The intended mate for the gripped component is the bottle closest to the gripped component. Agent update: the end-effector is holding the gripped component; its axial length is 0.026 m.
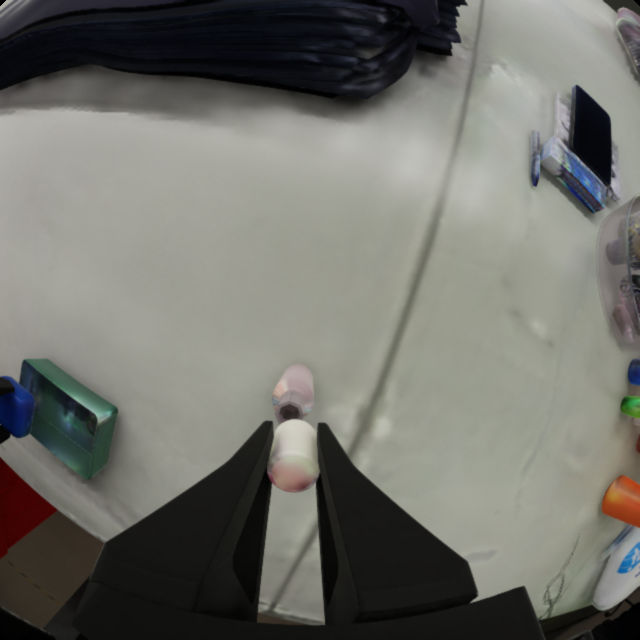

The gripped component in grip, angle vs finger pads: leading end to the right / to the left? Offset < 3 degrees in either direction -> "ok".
ok
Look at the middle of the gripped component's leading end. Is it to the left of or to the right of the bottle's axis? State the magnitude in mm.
right, 4.0 mm
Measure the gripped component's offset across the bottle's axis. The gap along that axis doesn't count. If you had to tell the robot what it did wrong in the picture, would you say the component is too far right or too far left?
I'd say it's too far right.
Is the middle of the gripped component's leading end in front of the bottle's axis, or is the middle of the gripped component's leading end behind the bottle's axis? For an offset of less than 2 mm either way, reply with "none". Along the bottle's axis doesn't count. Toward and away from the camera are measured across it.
behind
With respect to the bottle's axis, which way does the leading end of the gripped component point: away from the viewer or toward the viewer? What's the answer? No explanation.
toward
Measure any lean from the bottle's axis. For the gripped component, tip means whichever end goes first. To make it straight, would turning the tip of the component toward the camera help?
No
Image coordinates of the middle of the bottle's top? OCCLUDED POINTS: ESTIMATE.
(289, 414)
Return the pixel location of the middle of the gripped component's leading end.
(295, 437)
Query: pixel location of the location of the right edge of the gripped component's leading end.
(316, 440)
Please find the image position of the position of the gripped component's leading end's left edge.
(274, 433)
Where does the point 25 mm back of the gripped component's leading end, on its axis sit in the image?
(293, 472)
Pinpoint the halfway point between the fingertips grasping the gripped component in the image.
(295, 434)
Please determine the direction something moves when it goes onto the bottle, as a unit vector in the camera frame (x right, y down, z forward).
[-0.03, 0.03, 1.00]
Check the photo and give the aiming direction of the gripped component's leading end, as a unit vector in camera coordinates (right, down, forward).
[-0.04, -0.10, 0.99]
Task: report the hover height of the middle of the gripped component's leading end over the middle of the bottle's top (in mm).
15.7 mm
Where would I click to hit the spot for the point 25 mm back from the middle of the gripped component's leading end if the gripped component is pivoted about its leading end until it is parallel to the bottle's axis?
(292, 463)
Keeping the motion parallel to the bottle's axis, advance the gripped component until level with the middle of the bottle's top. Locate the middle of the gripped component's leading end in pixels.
(297, 425)
